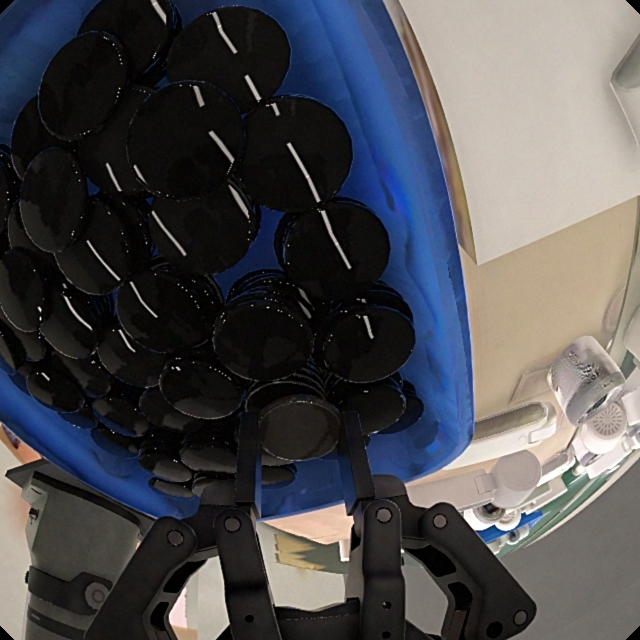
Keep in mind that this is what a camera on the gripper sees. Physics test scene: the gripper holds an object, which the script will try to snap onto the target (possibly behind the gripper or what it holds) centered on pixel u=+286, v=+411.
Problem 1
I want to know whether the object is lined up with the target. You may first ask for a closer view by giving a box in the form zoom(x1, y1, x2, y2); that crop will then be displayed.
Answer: zoom(220, 320, 370, 470)
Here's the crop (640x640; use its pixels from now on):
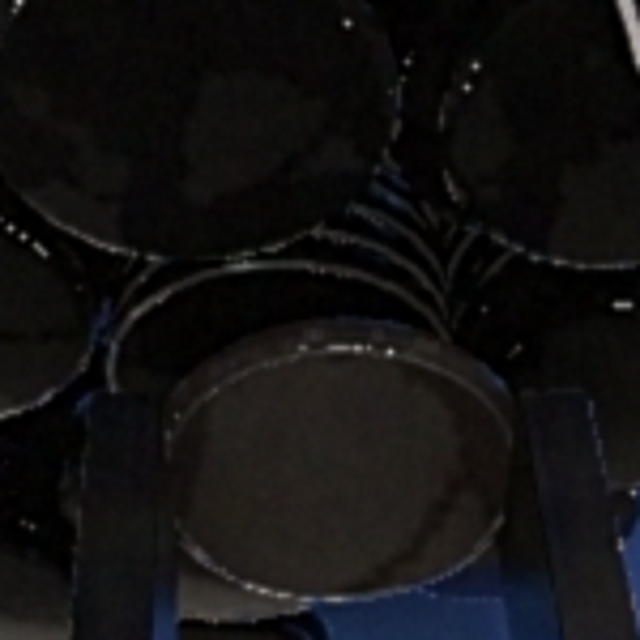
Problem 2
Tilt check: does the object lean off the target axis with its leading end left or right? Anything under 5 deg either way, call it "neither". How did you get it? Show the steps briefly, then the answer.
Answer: Leading end at [339, 461]
10 mm back along its center line: [344, 535]
If it were straight, that would be at [345, 548]
The difference has a component of 1.0 px left
At about 10.91 px/mm, that's 1.0 / 10.91 = 0.1 mm
Its rear end leans asin(0.1 / 10) = 1° that way, so its leading end points right
So: neither
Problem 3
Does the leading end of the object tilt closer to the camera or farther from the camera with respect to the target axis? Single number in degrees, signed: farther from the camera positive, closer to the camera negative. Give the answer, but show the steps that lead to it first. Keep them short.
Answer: If it were straight, the object would be seen about 55° from end-on
It's seen about 44° from end-on
Its rear end leans 55 - 44 = 11° closer to the camera, so its leading end points farther from the camera
So: +11
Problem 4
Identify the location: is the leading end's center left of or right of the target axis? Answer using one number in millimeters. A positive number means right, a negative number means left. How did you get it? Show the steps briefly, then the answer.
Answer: Leading end at [339, 461], target at [282, 390]
Gap along the axis ≈ 9.5 mm
Pushed straight on, it lands at [333, 385]
Its miss has a component of 51.5 px right
Scale that way ≈ 9.81 px/mm
Offset = 51.5 / 9.81 = 5.2 mm
So: +5.2
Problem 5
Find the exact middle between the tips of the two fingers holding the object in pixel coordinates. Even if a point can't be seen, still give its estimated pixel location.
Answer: [338, 445]
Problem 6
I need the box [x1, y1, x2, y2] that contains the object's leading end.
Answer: [151, 316, 525, 581]
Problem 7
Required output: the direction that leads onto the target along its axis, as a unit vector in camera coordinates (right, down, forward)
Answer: [-0.10, -0.57, 0.81]
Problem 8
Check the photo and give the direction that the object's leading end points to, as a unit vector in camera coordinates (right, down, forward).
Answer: [-0.10, -0.40, 0.91]
